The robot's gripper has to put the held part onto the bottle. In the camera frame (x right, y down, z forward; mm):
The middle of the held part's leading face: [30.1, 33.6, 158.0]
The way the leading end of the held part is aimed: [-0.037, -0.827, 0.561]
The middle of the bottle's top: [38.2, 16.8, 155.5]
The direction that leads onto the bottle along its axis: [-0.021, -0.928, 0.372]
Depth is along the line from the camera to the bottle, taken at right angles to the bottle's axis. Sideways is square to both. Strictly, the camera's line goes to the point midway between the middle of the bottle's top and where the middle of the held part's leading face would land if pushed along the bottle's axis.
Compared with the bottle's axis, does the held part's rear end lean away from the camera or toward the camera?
toward
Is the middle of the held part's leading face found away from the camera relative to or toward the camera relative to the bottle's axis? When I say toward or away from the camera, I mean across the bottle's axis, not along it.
away
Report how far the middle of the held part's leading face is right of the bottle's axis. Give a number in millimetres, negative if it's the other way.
-10.1
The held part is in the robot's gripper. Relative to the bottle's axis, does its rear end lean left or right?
right
